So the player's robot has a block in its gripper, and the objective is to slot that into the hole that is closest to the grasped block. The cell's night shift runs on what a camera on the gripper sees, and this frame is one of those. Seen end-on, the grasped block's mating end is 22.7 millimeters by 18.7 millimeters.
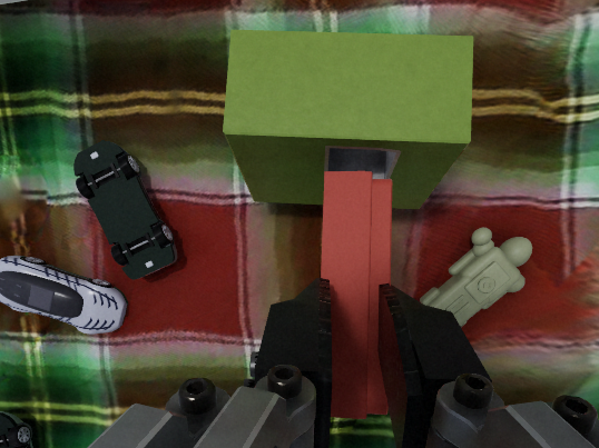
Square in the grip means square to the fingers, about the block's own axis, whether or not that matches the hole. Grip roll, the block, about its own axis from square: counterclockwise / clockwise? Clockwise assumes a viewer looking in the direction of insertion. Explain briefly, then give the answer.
Across its leading end, its midline runs from (327, 186) to (390, 185)
Square in the fingers, that would run from (327, 185) to (389, 187)
So it's rolled about 6° counterclockwise
Final answer: Counterclockwise

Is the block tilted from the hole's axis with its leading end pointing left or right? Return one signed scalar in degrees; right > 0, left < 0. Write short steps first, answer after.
Leading end at (358, 186)
50 mm back along its center line: (353, 353)
If it were straight, that would be at (350, 353)
The difference has a component of 3.6 px right
At about 3.49 px/mm, that's 3.6 / 3.49 = 1.0 mm
Its rear end leans asin(1.0 / 50) = 1° that way, so its leading end points left
Final answer: -1

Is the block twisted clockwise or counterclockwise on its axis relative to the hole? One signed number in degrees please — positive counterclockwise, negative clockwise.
6

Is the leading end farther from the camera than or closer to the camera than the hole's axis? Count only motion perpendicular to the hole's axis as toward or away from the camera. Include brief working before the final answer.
Leading end at (358, 186), hole at (359, 165)
Gap along the axis ≈ 10.6 mm
Pushed straight in, it lands at (360, 152)
Its miss has a component of 13.4 px closer to the camera
Scale that way ≈ 1.34 px/mm
Offset = 13.4 / 1.34 = 10.0 mm
Final answer: Closer

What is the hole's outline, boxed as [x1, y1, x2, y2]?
[327, 148, 397, 180]

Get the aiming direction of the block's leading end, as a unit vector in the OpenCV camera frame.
[0.04, -0.99, 0.10]
